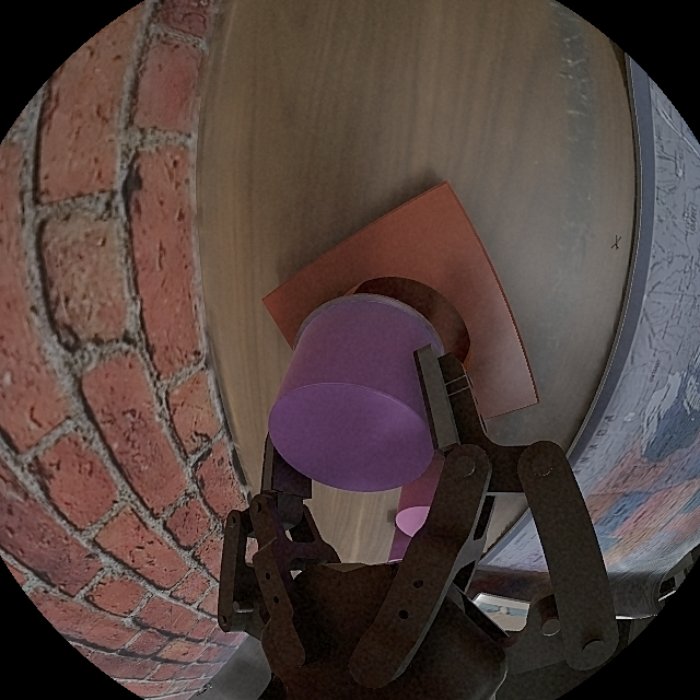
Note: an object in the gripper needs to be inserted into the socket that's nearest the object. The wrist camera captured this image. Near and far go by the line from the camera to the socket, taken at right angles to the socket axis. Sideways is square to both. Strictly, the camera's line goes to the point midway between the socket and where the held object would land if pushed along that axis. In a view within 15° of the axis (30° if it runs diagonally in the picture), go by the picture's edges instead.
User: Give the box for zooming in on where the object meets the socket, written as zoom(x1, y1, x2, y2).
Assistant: zoom(290, 220, 570, 500)
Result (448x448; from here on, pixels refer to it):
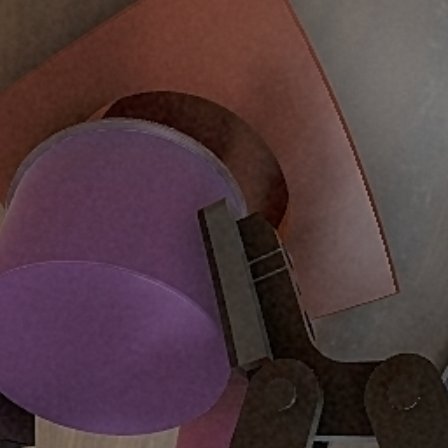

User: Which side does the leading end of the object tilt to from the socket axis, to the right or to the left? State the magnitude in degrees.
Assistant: Left, 12°

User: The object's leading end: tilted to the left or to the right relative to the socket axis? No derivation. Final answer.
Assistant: Left

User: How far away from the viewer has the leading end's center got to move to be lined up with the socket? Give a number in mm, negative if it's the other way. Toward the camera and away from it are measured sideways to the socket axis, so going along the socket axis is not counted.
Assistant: -7.1
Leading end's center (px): (125, 233)
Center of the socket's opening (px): (168, 211)
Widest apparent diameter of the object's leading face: 242 px
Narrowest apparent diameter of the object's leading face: 201 px
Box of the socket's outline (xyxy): [59, 91, 289, 308]
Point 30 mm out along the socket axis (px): (140, 259)
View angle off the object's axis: 35°
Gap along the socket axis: 13.3 mm
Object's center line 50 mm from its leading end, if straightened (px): (50, 339)
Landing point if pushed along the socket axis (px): (138, 214)
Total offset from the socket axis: 10.5 mm
